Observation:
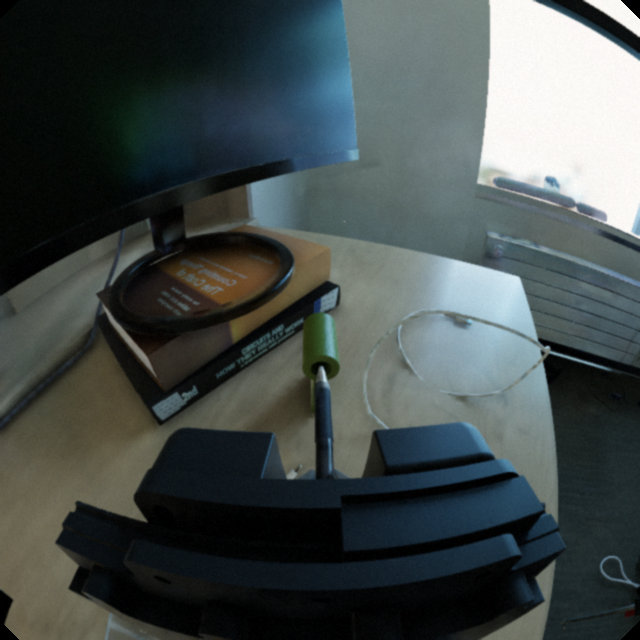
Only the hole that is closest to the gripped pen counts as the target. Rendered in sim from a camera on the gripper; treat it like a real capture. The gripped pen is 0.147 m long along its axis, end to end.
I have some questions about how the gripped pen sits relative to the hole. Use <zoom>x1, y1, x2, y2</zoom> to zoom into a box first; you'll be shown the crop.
<zoom>260, 320, 360, 420</zoom>
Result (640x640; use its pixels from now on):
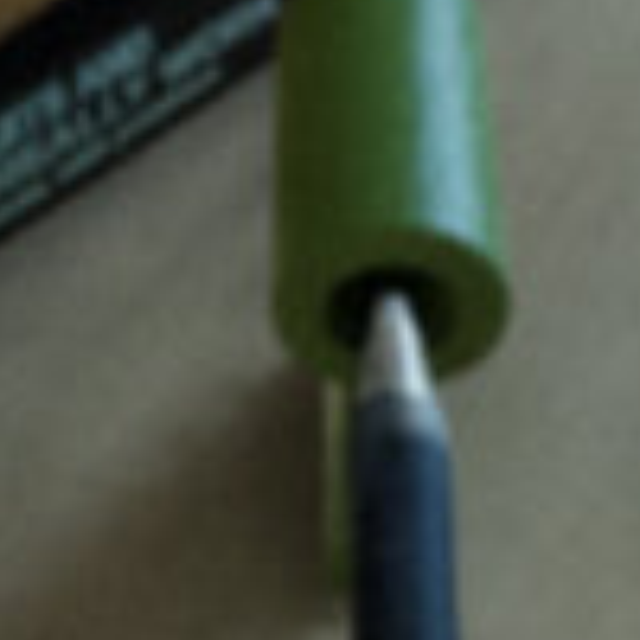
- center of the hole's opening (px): (391, 313)
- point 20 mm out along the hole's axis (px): (396, 447)
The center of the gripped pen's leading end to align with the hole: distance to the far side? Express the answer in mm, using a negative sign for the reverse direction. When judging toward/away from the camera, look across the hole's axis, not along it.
9.9
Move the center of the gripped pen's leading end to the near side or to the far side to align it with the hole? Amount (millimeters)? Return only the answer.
9.9 mm to the far side
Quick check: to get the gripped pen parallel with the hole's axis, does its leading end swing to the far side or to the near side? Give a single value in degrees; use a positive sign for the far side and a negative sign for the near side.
2
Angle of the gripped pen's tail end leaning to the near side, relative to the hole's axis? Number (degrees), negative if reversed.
-2
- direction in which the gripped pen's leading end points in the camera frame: [-0.01, -0.63, 0.77]
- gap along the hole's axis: 7.8 mm
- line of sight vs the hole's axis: 47°
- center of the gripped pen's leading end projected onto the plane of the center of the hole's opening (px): (390, 252)
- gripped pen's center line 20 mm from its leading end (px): (394, 448)
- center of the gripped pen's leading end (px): (392, 302)
